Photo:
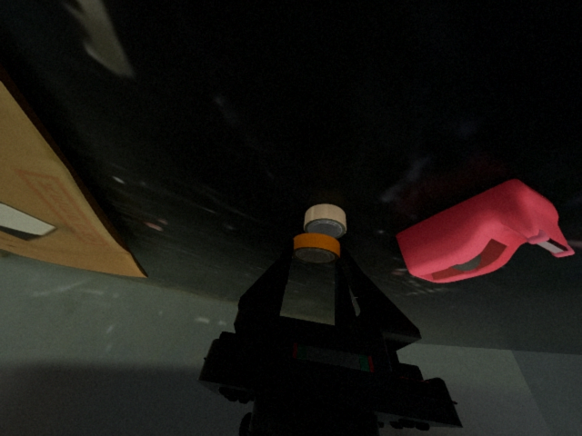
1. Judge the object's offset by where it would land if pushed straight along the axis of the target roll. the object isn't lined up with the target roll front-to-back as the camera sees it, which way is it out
forward, toward the camera

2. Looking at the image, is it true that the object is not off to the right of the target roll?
Yes

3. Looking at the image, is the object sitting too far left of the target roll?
Yes

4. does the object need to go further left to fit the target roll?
no

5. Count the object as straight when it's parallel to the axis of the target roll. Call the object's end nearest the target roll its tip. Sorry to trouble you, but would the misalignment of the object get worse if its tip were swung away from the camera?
No

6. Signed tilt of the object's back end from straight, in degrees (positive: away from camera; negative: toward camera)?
+4.6°
